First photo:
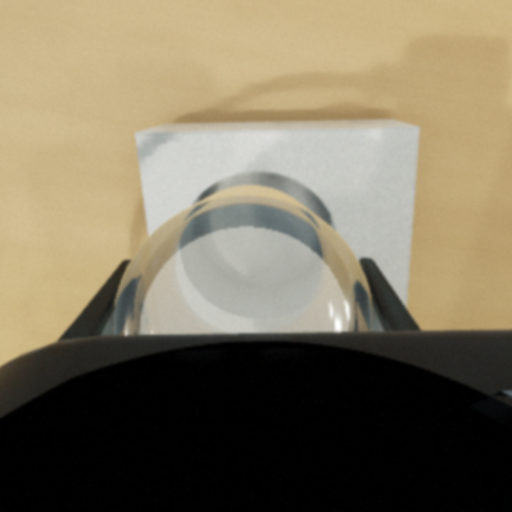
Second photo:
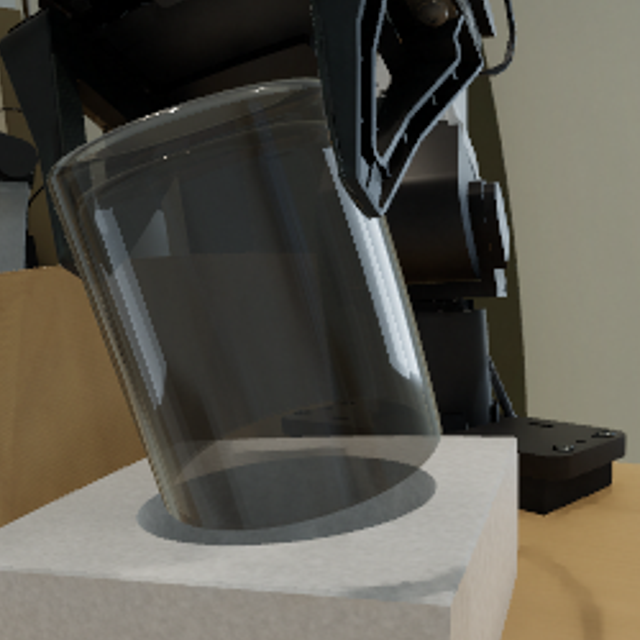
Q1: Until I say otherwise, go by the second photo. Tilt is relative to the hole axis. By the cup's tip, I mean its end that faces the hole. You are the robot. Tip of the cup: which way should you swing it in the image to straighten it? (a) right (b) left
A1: b
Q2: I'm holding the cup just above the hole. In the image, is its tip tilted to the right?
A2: Yes
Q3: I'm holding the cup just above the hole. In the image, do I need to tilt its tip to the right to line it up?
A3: No
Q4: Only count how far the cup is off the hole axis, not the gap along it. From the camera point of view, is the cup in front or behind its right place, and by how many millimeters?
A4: Behind, 1.3 mm
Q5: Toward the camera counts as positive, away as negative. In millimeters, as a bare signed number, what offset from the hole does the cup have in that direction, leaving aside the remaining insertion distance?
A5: -1.3
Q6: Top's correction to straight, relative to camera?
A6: 10.3° away from the camera.
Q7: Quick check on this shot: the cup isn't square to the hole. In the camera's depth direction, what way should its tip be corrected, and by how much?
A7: Toward the camera, 10.3°
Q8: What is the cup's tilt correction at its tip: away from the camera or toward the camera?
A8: The tip needs 10.3° toward the camera.
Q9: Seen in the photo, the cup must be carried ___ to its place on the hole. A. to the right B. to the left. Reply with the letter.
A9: B
